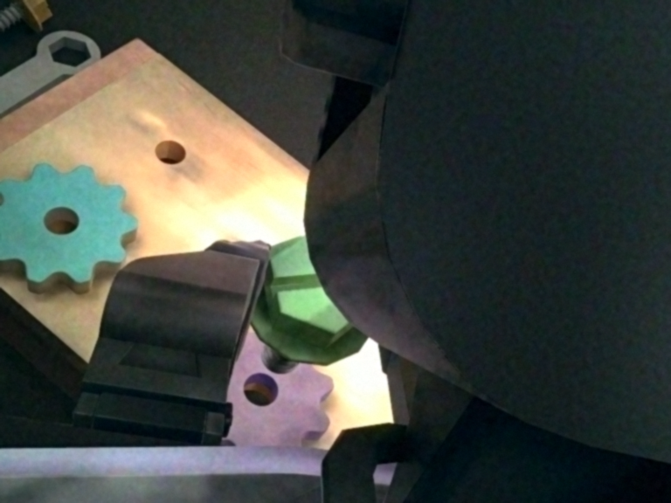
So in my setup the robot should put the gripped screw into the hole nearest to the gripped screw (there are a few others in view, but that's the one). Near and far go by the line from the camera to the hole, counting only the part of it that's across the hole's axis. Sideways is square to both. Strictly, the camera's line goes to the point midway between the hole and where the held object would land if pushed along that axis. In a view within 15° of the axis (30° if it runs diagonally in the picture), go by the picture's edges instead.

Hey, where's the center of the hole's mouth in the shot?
(261, 389)
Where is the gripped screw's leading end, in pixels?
(277, 356)
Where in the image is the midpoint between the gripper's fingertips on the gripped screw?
(319, 257)
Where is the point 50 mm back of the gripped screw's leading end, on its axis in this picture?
(314, 292)
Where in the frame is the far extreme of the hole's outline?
(268, 375)
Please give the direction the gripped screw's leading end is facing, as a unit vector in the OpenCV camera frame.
[-0.24, 0.44, 0.86]
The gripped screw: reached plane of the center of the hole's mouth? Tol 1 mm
no
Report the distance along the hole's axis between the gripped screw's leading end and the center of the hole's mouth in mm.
34.8 mm
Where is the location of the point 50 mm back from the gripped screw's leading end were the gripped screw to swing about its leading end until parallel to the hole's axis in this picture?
(320, 274)
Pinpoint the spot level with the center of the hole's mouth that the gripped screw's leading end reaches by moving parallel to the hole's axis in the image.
(255, 399)
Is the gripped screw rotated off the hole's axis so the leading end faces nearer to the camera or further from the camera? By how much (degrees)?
further, 6.3°
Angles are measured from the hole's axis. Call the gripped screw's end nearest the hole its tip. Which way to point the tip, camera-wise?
Toward the camera.
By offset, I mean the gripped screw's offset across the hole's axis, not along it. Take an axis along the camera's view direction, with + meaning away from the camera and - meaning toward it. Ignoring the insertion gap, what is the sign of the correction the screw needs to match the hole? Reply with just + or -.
+
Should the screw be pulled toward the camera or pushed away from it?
pushed
